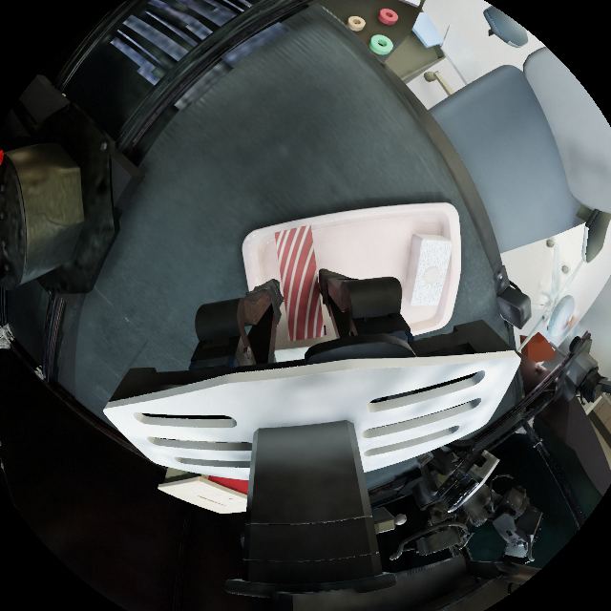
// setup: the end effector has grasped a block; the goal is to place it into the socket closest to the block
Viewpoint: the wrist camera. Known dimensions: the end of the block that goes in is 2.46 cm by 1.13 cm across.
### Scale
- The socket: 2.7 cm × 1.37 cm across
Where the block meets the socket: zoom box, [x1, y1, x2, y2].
[230, 220, 420, 410]
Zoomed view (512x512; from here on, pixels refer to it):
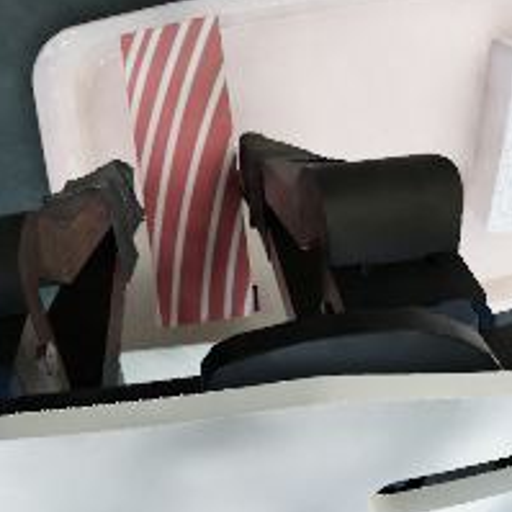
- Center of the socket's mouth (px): (213,303)
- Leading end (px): (208,315)
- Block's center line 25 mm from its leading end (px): (195,224)
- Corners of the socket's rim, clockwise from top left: (167,295), (256,284), (262,311), (167,322)
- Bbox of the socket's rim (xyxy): [167, 284, 262, 322]
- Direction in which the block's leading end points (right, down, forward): [0.14, 0.97, 0.20]
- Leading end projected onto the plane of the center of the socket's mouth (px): (211,333)
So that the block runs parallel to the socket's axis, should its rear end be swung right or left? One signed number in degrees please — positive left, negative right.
-1
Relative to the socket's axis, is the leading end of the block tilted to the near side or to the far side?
Near side
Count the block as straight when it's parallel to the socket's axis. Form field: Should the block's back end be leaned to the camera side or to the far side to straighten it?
The back end should be leaned 17° to the camera side.
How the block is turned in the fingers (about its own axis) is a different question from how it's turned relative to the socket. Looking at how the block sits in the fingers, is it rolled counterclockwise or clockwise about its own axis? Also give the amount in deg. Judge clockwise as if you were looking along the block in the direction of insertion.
Counterclockwise, 1°
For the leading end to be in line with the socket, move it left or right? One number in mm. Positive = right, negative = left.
1.8
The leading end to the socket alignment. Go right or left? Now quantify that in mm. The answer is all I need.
Right, 1.8 mm
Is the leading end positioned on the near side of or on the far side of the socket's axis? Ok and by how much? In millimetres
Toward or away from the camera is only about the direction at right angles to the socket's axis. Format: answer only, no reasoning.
Near side, 14.3 mm
